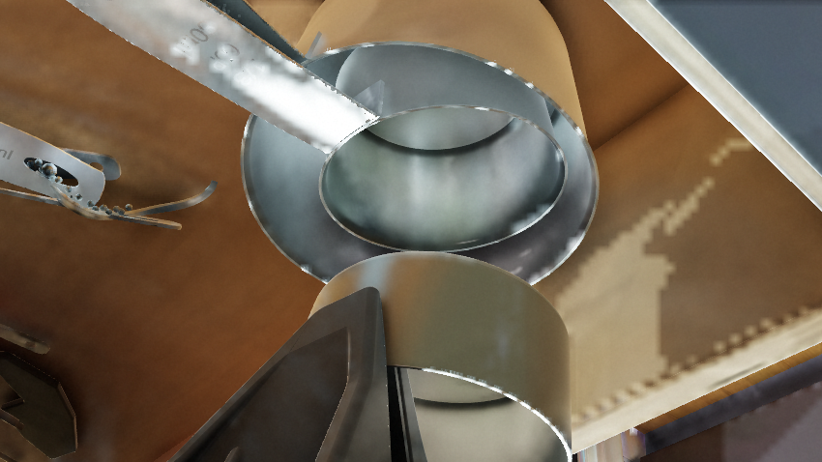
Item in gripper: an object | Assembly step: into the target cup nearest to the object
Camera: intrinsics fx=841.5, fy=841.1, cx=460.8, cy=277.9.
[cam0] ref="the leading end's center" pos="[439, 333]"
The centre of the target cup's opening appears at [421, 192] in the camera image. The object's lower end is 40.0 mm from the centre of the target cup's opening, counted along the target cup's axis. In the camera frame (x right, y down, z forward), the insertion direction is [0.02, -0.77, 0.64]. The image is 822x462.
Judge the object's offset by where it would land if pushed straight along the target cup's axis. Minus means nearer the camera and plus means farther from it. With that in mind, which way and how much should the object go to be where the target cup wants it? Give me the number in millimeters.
-1.6 mm
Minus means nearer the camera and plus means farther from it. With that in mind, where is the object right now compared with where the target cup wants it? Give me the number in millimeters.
+1.6 mm
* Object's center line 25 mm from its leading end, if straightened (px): [434, 439]
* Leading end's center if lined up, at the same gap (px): [411, 327]
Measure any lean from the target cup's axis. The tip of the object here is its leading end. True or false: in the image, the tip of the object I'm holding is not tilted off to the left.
True
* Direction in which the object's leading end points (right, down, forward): [0.10, -0.73, 0.68]
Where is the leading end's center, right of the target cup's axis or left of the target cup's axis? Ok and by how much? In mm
Right, 6.0 mm
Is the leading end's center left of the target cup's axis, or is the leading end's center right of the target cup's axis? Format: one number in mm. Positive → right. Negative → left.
6.0
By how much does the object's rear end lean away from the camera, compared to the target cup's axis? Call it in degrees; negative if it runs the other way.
-2
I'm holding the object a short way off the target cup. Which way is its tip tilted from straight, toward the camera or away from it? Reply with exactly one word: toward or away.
away
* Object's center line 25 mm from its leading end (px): [424, 435]
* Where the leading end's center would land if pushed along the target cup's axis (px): [446, 199]
